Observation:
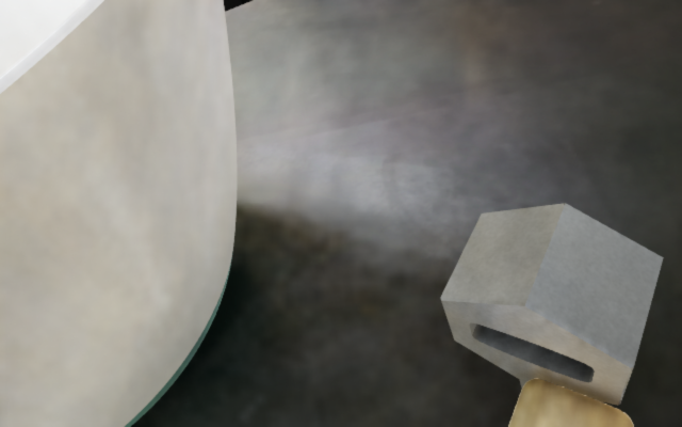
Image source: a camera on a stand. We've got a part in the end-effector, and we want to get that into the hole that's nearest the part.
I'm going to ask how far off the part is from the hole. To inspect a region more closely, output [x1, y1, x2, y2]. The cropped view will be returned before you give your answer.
[332, 77, 682, 427]
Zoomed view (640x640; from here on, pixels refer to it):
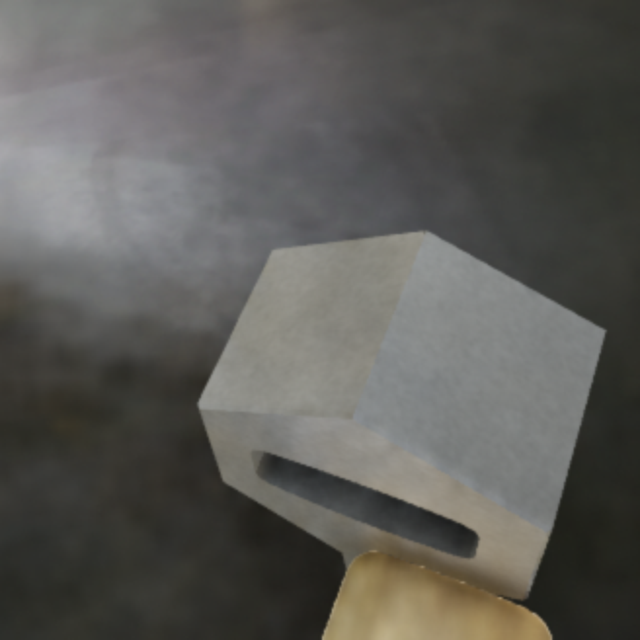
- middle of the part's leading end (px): (451, 584)
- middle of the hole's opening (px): (357, 502)
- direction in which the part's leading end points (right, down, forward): [0.48, -0.77, 0.42]
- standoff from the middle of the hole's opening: 1.0 mm
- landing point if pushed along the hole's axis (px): (453, 577)
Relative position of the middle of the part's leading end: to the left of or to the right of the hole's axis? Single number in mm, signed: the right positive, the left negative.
+13.6
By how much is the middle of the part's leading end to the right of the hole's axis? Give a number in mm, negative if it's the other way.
+13.6
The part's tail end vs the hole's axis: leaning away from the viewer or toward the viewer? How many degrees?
away, 1°
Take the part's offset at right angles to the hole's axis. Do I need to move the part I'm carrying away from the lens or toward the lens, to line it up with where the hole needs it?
I need to move it toward the lens.
